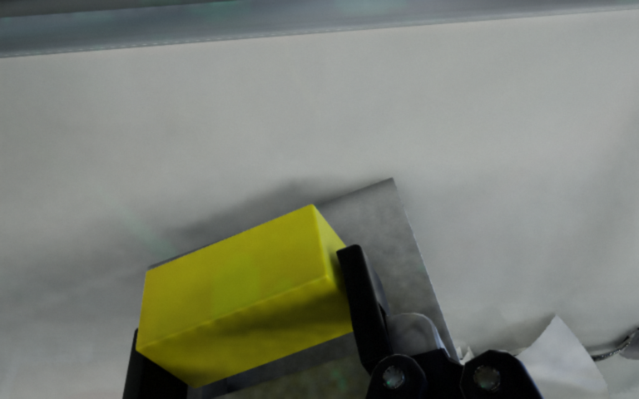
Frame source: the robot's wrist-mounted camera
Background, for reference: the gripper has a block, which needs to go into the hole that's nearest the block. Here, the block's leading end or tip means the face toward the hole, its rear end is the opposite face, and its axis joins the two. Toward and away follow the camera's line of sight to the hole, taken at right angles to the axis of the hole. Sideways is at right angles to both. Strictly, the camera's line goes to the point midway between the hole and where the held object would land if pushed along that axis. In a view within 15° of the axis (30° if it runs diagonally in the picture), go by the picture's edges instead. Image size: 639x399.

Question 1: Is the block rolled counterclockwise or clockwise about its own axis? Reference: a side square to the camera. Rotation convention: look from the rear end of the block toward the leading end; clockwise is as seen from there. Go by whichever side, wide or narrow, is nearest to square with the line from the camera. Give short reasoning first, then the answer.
Across its leading end, its midline runs from [195, 350] to [362, 288]
Square to the camera, that would run from [203, 389] to [342, 256]
So it's rolled about 30° clockwise
Answer: clockwise
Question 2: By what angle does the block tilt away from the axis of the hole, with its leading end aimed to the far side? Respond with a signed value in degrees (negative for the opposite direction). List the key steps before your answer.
Leading end at [276, 320]
20 mm back along its center line: [246, 287]
If it were straight, that would be at [248, 288]
The difference has a component of 2.6 px to the far side
At about 2.43 px/mm, that's 2.6 / 2.43 = 1.1 mm
Its rear end leans asin(1.1 / 20) = 3° that way, so its leading end points to the near side
Answer: -3
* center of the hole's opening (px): [285, 332]
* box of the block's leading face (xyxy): [192, 254, 372, 390]
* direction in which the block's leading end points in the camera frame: [0.39, 0.65, 0.65]
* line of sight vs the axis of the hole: 37°
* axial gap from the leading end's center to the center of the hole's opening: 7.9 mm
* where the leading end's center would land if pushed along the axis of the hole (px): [285, 331]
